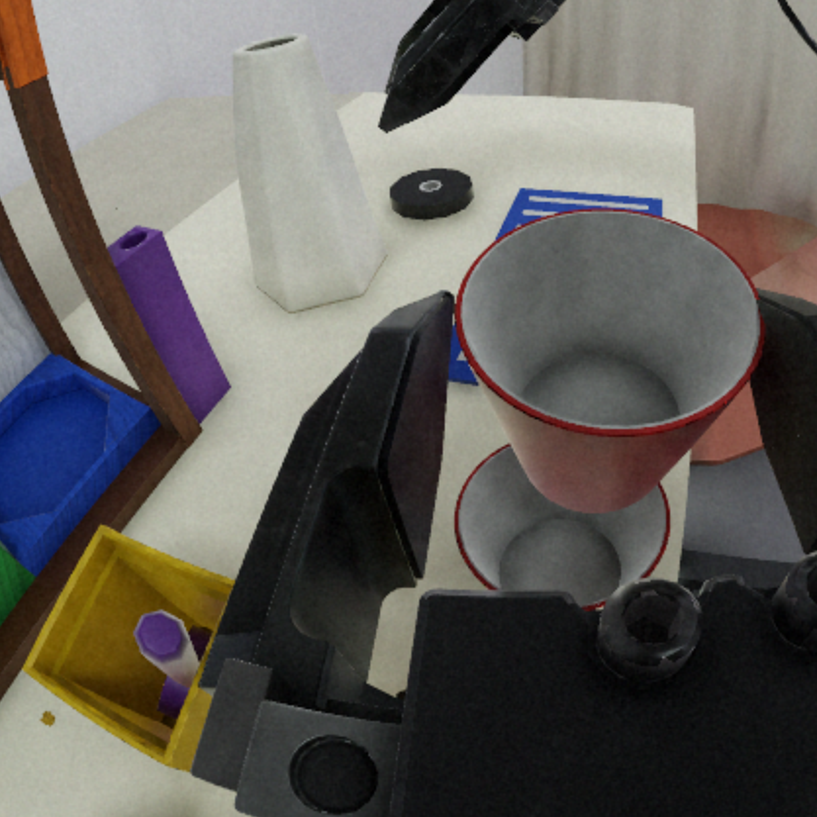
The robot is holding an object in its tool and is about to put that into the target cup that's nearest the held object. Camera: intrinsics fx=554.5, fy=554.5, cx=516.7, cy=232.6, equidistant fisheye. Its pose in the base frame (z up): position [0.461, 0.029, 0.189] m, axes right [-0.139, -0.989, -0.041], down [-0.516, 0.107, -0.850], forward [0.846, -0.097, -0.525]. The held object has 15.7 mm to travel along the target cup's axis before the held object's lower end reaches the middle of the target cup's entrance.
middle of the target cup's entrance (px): (562, 513)
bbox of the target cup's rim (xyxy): [461, 435, 662, 606]
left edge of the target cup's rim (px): (462, 504)
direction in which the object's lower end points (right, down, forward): [0.04, 0.79, 0.62]
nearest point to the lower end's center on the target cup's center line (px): (564, 480)
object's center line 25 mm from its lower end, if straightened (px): (600, 376)
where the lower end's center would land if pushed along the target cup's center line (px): (590, 482)

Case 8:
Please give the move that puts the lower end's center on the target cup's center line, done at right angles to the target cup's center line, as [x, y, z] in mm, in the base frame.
[-8.1, 8.9, 0.0]

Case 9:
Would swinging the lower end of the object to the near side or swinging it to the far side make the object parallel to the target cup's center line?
near side

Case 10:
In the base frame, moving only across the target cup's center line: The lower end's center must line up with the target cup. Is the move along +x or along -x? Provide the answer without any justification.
-x

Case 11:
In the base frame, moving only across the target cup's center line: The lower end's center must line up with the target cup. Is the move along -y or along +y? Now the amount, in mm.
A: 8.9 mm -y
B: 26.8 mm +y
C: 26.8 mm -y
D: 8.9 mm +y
D

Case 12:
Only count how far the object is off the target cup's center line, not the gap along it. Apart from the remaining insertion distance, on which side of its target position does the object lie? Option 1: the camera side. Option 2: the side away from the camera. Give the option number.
2

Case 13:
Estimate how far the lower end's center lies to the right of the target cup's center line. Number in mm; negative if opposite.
6.4

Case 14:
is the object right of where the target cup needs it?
yes

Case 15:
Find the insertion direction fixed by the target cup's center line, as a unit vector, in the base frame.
[0.00, 0.00, -1.00]
